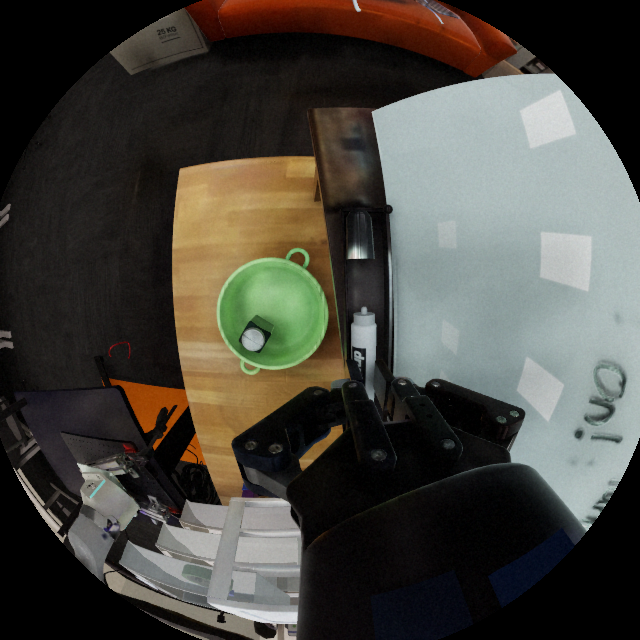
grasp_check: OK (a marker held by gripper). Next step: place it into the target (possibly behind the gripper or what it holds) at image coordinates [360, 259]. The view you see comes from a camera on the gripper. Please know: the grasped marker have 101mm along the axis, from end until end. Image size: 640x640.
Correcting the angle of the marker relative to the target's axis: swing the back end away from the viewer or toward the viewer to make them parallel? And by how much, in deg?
0°
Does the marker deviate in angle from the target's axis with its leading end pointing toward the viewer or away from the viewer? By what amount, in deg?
0°
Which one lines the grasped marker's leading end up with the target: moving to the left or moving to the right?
Left
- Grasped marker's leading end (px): (364, 306)
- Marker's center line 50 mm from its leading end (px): (363, 374)
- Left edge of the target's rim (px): (348, 259)
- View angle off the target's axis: 87°
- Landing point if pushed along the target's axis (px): (362, 259)
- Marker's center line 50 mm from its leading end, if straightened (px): (363, 374)
